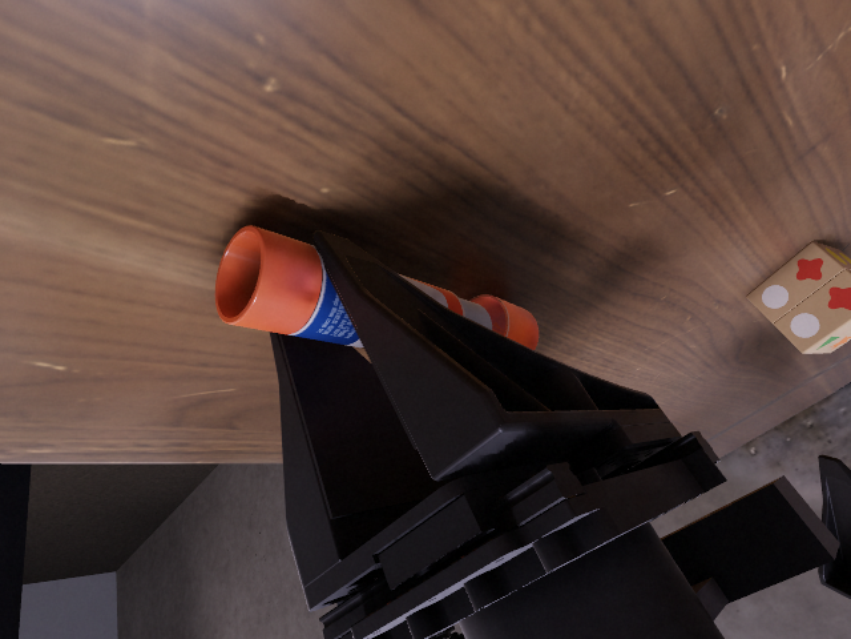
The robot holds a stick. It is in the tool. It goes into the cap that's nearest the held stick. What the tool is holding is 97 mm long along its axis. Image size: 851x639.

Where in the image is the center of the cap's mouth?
(480, 326)
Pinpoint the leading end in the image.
(467, 332)
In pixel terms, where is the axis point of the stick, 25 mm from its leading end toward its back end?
(424, 321)
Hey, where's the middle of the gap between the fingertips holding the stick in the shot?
(307, 267)
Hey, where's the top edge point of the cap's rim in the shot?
(489, 297)
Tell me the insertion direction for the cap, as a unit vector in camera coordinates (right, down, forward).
[0.67, 0.20, 0.71]
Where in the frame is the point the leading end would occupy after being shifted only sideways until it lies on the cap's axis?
(465, 321)
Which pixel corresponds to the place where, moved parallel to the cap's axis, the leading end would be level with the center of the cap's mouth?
(482, 337)
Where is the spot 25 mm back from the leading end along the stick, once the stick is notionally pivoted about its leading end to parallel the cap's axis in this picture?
(425, 320)
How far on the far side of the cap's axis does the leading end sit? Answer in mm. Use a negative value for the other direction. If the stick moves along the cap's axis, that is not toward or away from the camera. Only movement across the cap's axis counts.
-2.8
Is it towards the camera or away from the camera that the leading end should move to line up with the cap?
Away
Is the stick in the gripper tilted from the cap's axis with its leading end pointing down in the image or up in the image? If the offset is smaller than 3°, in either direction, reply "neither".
neither
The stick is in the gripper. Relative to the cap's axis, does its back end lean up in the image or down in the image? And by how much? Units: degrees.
1° down
